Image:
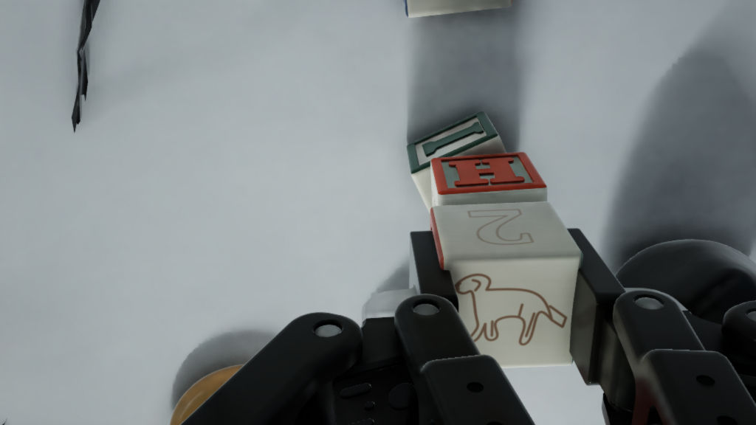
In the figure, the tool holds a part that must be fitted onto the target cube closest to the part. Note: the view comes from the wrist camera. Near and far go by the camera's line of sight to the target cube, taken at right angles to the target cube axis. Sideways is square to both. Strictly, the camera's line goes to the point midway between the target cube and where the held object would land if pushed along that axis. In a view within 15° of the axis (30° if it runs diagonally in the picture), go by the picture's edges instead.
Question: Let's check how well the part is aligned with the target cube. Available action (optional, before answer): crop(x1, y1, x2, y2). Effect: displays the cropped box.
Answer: crop(370, 130, 640, 400)
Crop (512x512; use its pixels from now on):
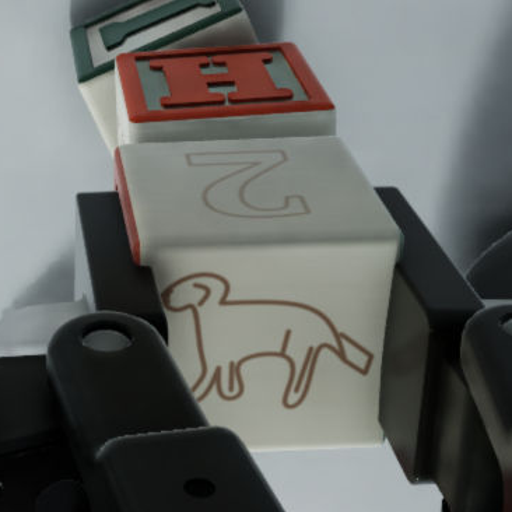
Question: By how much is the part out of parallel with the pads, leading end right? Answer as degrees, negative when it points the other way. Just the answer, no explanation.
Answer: 0
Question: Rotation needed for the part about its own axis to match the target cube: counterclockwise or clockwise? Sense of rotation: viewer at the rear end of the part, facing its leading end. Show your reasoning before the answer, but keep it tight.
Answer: Across its leading end, its midline runs from (113, 240) to (335, 231)
Matched to the target cube, that would run from (113, 244) to (335, 227)
So it's rolled about 2° clockwise
Answer: counterclockwise
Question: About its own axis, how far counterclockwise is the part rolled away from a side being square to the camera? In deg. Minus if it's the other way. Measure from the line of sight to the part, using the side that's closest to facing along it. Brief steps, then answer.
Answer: Across its leading end, its midline runs from (113, 240) to (335, 231)
Square to the camera, that would run from (120, 273) to (331, 196)
So it's rolled about 20° clockwise
Answer: -20
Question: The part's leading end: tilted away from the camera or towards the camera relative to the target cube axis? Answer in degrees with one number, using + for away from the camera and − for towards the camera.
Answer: 0
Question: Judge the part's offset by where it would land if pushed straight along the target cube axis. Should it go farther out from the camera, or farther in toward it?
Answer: Farther out from the camera, 1.6 mm.
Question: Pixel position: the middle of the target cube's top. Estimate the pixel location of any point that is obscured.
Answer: (234, 211)
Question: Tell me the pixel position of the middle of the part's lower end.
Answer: (224, 235)
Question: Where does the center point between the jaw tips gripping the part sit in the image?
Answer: (231, 258)
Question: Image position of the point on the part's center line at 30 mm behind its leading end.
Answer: (267, 347)
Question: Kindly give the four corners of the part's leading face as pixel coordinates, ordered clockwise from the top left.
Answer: (112, 141), (342, 132), (329, 324), (113, 332)
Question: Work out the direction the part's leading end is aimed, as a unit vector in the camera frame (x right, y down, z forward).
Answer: [-0.02, -0.38, 0.92]
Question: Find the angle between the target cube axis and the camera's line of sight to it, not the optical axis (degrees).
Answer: 27°
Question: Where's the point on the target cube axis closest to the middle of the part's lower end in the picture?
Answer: (244, 239)
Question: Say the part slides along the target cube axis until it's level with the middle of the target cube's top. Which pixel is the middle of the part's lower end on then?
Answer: (214, 207)
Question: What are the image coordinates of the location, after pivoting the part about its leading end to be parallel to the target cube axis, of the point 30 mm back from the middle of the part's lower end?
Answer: (263, 349)
